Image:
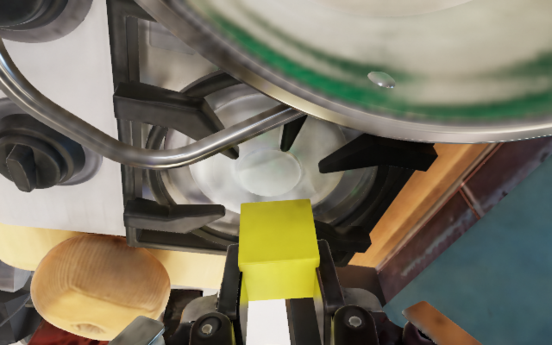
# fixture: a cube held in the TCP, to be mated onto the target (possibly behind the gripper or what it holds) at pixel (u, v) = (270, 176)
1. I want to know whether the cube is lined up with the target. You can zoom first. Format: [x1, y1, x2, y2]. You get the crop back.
[170, 100, 370, 300]
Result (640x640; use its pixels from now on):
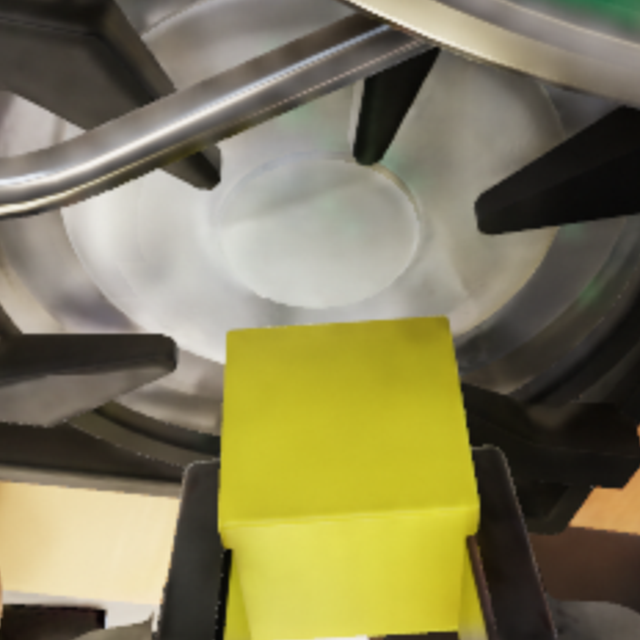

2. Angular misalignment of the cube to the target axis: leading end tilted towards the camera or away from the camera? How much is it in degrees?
towards, 1°

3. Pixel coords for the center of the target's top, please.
(320, 245)

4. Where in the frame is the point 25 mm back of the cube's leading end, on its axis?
(352, 551)

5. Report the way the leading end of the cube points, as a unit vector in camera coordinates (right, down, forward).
[-0.05, -0.69, 0.73]

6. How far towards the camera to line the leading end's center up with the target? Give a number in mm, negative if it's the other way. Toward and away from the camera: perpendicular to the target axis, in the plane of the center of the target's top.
7

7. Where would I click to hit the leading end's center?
(342, 389)

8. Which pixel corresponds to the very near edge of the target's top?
(314, 169)

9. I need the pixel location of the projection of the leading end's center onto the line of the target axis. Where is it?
(328, 357)

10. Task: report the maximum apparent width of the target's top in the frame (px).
194 px

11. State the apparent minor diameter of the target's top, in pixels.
142 px

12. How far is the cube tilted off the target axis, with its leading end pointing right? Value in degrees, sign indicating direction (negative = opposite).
1

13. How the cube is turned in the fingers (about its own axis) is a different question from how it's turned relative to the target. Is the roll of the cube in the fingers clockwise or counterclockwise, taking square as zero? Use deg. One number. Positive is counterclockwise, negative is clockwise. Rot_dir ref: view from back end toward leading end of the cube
1

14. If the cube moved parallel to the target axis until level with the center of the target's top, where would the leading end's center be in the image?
(333, 277)
